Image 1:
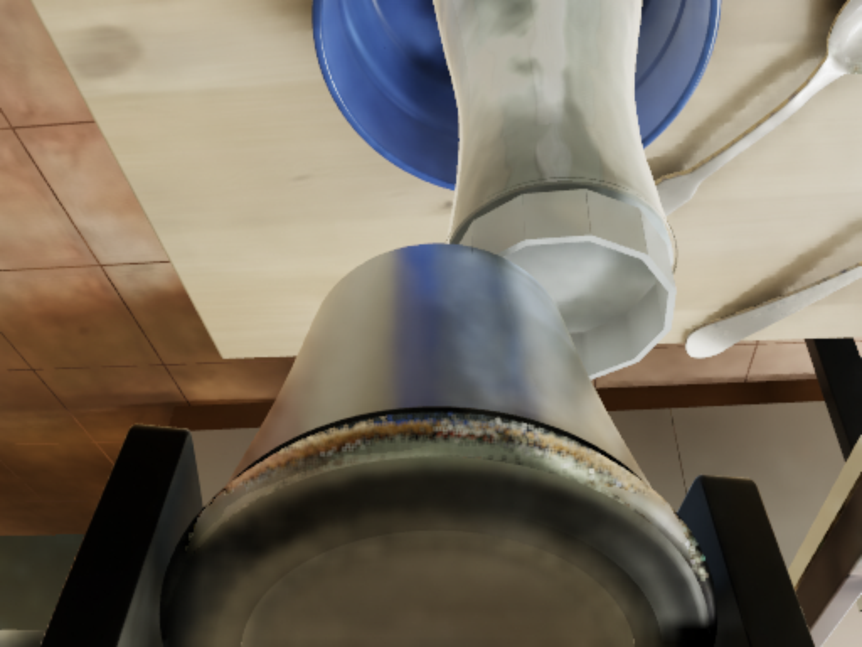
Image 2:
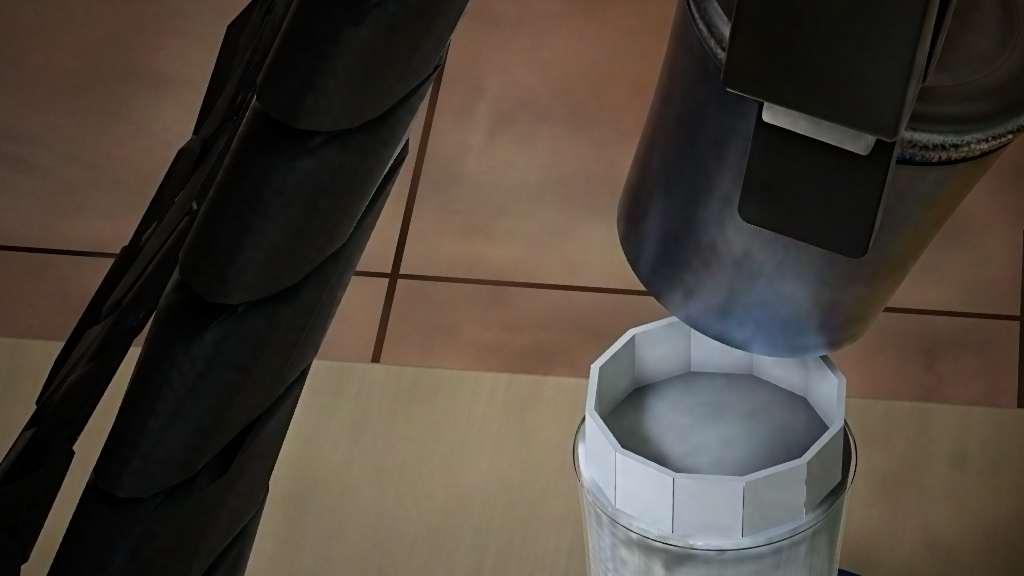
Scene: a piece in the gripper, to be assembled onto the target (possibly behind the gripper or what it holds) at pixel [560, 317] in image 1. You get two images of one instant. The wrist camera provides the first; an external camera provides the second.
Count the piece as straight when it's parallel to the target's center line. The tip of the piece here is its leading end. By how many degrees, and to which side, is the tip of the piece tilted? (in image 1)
4° to the left
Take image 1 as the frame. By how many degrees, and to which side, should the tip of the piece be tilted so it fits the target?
4° to the right
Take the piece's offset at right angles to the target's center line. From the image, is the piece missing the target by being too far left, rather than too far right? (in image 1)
Yes
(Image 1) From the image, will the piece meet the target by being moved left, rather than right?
No
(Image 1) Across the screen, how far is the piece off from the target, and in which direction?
23.1 mm to the left
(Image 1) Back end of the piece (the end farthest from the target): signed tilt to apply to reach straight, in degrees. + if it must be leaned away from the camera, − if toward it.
19°
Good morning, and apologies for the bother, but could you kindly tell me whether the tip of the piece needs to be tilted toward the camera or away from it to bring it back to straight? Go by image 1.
Toward
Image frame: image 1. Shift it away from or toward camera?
Away
